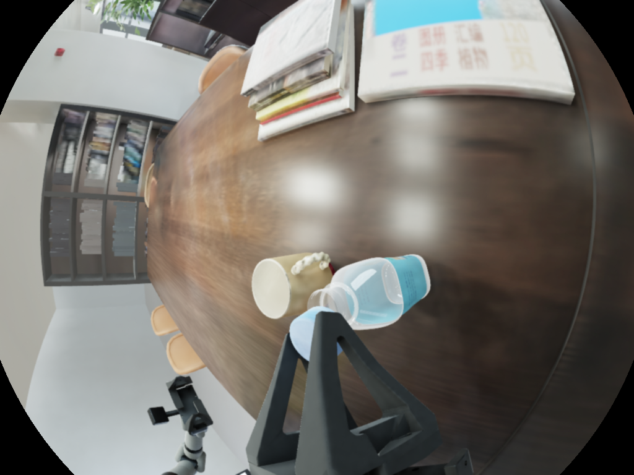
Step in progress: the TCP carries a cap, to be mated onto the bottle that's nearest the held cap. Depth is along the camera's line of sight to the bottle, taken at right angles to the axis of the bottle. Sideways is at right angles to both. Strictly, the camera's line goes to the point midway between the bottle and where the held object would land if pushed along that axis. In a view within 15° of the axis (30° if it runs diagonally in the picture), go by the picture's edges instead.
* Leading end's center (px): [326, 329]
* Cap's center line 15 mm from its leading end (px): [310, 342]
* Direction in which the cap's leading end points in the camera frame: [0.59, -0.18, 0.79]
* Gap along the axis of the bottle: 9 mm
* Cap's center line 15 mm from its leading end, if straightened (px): [308, 337]

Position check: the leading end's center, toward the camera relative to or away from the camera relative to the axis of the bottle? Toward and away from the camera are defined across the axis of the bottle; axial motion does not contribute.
Toward

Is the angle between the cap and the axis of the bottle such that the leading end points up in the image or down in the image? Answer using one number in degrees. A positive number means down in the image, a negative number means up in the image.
-12.1
